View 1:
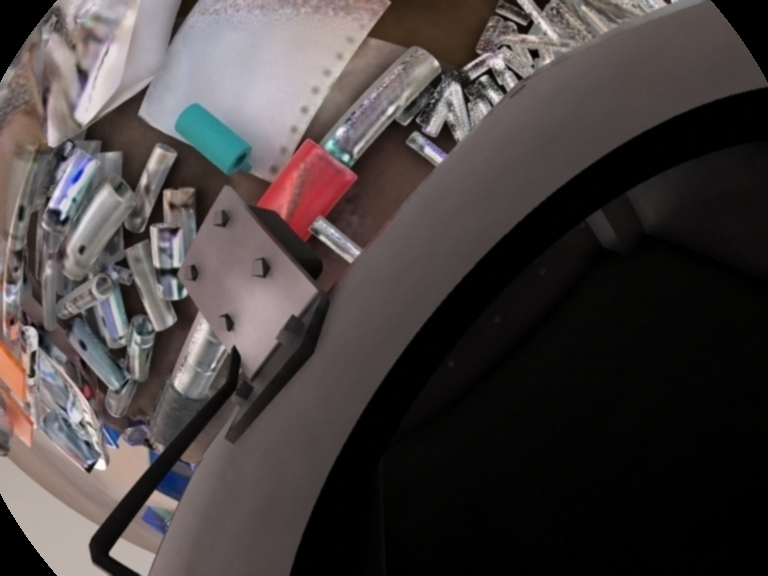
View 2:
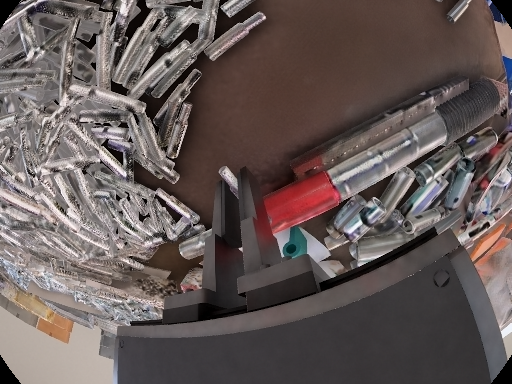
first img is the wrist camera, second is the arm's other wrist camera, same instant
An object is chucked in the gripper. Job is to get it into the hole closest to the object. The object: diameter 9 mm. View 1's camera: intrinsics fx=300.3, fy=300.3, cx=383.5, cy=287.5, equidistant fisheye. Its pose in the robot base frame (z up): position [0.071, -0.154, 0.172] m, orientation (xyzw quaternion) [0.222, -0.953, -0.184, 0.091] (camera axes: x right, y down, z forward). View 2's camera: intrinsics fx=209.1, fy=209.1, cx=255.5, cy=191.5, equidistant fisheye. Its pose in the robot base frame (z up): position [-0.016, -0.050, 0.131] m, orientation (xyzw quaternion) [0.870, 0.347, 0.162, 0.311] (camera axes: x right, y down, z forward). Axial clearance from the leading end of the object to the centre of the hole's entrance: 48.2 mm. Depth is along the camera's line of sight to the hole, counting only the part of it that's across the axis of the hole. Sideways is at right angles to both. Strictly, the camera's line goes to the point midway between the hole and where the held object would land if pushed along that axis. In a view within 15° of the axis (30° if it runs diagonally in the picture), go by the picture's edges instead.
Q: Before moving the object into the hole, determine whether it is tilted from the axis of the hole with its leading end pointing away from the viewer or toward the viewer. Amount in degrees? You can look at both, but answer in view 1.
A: toward, 1°
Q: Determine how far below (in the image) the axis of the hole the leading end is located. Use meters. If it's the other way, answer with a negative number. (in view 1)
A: -0.0001
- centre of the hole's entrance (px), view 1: (239, 160)
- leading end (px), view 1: (313, 222)
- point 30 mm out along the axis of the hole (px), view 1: (285, 198)
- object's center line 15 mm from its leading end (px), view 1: (337, 241)
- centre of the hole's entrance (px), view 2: (291, 248)
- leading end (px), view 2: (267, 222)
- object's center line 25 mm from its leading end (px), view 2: (249, 201)
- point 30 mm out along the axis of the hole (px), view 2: (277, 232)
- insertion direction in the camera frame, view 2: [0.49, 0.64, 0.60]
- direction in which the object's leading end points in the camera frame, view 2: [0.50, 0.64, 0.58]
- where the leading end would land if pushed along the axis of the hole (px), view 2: (291, 251)
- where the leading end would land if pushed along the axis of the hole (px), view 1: (238, 159)
